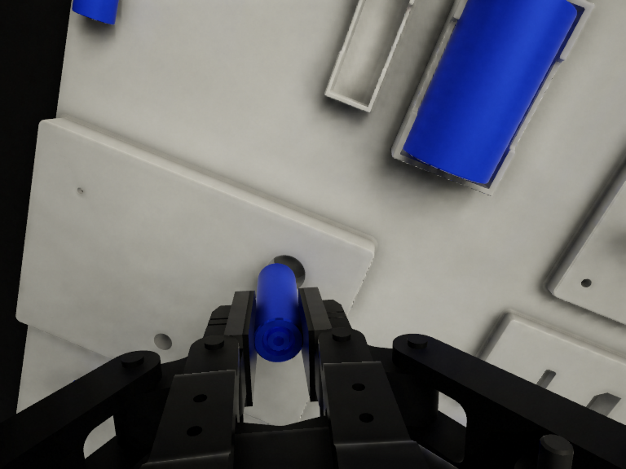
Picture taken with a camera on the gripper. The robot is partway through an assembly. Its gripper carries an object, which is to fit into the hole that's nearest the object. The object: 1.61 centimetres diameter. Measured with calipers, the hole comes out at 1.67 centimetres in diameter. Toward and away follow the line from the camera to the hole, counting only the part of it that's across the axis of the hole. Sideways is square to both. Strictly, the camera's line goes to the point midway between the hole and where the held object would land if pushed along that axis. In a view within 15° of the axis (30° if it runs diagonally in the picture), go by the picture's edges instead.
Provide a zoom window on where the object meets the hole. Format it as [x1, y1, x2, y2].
[180, 220, 340, 380]
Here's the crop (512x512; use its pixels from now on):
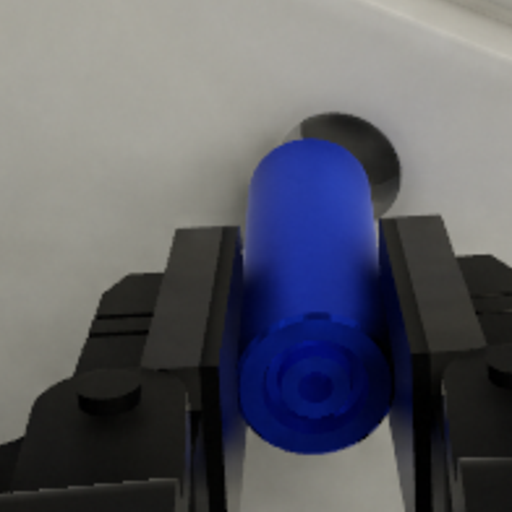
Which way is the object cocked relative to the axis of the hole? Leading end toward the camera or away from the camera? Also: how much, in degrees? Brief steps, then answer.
Leading end at (309, 193)
30 mm back along its center line: (312, 298)
If it were straight, that would be at (248, 306)
The difference has a component of 32.2 px toward the camera
At about 7.6 px/mm, that's 32.2 / 7.6 = 4.2 mm
Its back end leans asin(4.2 / 30) = 8° that way, so its leading end points away from the camera
Final answer: away, 8 degrees
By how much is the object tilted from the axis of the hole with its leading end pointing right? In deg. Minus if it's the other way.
-11
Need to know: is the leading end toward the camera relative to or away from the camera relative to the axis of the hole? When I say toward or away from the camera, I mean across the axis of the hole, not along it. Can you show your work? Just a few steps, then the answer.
Leading end at (309, 193), hole at (338, 171)
Gap along the axis ≈ 3.0 mm
Pushed straight in, it lands at (314, 184)
Its miss has a component of 22.2 px away from the camera
Scale that way ≈ 6.61 px/mm
Offset = 22.2 / 6.61 = 3.4 mm
Final answer: away
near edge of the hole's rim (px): (365, 121)
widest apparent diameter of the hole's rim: 126 px
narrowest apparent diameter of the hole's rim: 110 px
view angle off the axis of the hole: 27 degrees
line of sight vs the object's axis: 23 degrees
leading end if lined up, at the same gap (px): (333, 181)
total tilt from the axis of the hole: 14 degrees
